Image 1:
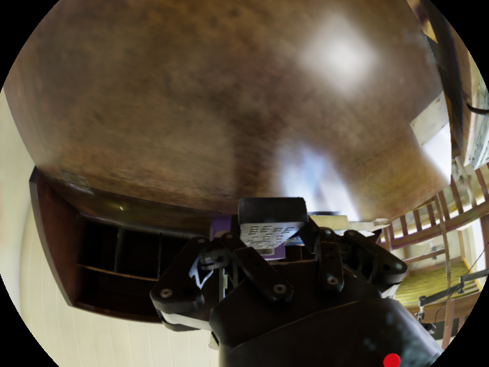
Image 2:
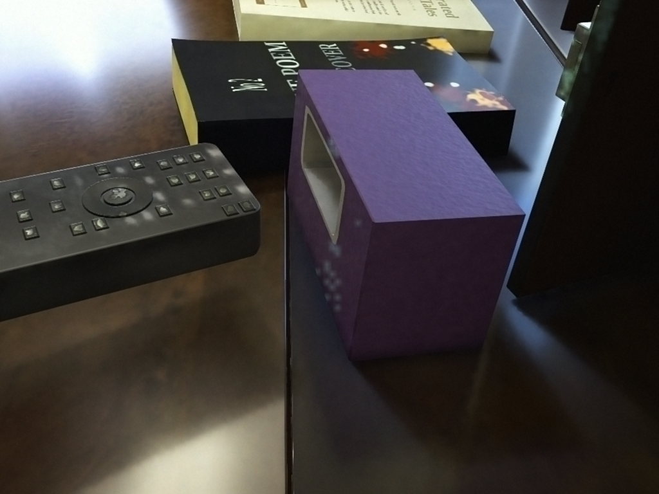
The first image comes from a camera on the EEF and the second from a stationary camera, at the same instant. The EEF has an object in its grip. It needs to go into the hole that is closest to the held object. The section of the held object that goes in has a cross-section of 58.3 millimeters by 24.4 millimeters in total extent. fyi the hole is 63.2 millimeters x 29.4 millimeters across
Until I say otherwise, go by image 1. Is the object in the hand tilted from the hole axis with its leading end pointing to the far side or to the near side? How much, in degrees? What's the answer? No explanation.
far side, 11.5°

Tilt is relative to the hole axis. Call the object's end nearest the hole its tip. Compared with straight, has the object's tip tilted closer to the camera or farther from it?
Farther from the camera.

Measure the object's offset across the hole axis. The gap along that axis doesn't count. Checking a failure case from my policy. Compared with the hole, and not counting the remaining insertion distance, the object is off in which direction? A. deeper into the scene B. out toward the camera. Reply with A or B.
B

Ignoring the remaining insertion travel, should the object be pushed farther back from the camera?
Yes.

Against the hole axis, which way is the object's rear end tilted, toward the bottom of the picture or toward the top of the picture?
up

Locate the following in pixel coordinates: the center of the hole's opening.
(255, 246)

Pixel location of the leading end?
(255, 241)

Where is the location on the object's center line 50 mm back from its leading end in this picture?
(260, 234)

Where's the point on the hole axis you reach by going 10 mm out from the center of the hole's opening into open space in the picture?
(257, 245)

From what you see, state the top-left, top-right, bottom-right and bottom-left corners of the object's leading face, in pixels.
(237, 234), (273, 234), (274, 248), (237, 249)

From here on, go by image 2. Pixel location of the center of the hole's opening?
(320, 172)

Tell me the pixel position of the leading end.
(238, 194)

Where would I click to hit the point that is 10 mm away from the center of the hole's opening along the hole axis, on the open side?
(298, 172)

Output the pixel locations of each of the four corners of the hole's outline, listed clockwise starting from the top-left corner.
(307, 109), (342, 182), (334, 240), (302, 163)

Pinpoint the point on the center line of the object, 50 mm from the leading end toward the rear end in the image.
(120, 221)

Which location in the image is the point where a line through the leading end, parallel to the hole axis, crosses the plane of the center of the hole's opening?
(326, 191)

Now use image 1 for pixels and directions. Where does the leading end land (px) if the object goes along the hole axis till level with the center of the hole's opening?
(248, 244)
